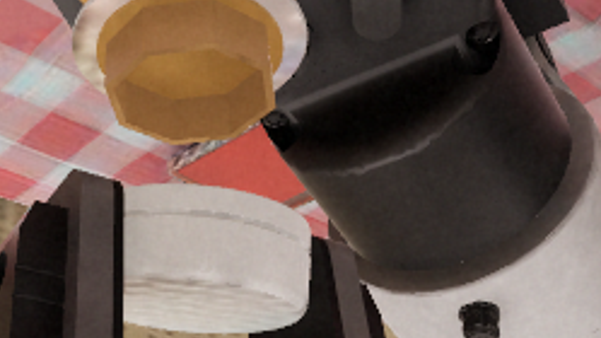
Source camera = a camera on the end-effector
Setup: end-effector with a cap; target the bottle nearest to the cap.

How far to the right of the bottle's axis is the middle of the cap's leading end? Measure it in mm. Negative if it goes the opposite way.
0
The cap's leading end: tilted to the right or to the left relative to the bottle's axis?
Right
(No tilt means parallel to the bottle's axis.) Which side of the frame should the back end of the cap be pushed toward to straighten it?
Right
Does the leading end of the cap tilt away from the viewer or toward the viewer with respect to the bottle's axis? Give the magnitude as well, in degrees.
Toward, 10°
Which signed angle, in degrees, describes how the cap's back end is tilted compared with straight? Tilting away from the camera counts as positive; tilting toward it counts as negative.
+10°
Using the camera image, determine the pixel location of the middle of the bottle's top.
(191, 98)
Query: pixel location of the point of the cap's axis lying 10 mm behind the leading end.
(191, 286)
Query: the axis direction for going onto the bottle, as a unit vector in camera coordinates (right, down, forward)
[-0.03, -0.82, 0.58]
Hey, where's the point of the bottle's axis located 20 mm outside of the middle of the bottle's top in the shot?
(195, 198)
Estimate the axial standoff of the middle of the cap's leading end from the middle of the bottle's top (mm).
25 mm
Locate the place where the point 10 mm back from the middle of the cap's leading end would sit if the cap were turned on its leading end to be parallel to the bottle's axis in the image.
(198, 283)
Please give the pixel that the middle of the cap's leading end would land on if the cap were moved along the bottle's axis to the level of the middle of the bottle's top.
(192, 99)
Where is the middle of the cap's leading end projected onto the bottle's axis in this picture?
(196, 223)
